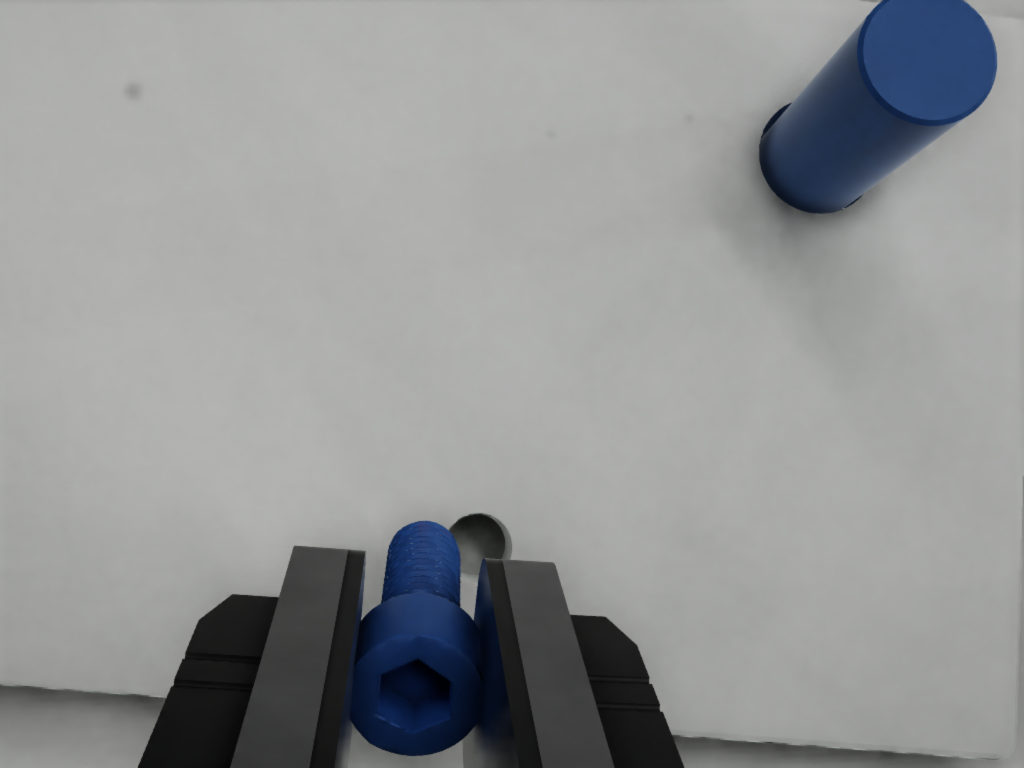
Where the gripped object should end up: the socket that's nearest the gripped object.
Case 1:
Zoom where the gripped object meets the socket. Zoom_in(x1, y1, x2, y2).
zoom_in(270, 408, 630, 768)
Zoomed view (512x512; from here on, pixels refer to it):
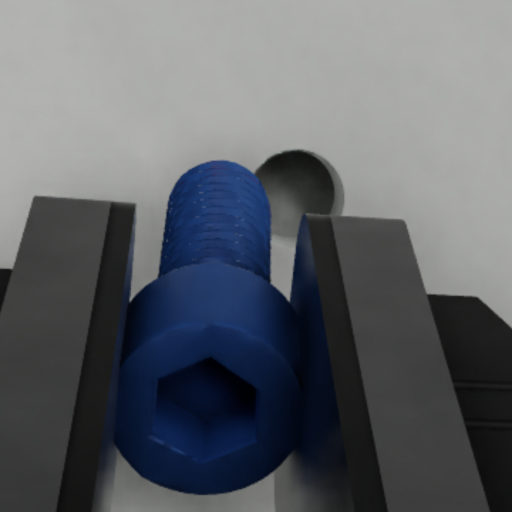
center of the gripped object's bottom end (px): (219, 207)
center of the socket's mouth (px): (295, 198)
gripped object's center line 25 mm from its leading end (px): (207, 384)
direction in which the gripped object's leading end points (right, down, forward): [-0.04, -0.31, 0.95]
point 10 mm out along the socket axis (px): (299, 202)
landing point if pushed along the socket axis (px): (223, 196)
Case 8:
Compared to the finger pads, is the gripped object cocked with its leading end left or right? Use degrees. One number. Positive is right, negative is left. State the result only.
2
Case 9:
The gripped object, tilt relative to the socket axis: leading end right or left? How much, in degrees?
right, 1°
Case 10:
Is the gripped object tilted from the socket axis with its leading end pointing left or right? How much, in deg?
right, 1°
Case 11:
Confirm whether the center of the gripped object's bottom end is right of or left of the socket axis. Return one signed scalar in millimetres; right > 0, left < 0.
-6.8
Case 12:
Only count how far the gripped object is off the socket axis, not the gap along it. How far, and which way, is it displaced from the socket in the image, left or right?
6.8 mm left
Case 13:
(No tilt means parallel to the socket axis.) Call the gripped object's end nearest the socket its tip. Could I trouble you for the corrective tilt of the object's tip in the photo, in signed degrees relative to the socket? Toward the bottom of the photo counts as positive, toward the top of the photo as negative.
+25°
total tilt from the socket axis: 25°
